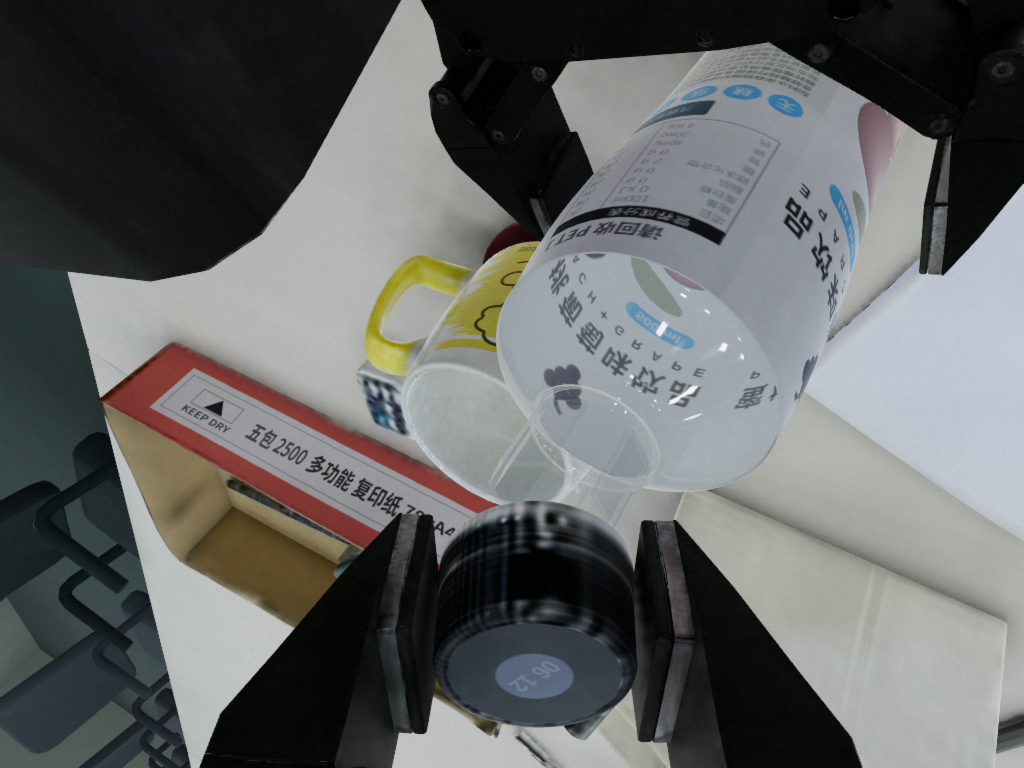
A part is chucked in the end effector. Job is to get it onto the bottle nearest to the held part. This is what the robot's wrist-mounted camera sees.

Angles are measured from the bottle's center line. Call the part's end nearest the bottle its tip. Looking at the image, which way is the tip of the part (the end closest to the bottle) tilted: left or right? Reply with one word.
left
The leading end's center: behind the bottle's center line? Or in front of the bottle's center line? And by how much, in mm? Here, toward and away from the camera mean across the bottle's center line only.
5.4 mm in front
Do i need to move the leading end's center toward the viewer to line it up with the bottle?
no
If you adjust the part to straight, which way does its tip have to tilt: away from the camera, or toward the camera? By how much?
Toward the camera, 17 degrees
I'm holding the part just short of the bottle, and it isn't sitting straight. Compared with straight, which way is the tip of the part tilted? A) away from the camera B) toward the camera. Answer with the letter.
A
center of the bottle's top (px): [550, 509]
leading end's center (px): [535, 567]
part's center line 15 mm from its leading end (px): [534, 645]
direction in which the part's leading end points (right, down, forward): [0.04, -0.61, 0.80]
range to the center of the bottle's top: 14.7 cm
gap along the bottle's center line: 14.2 mm
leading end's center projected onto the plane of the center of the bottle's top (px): [572, 504]
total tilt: 28°
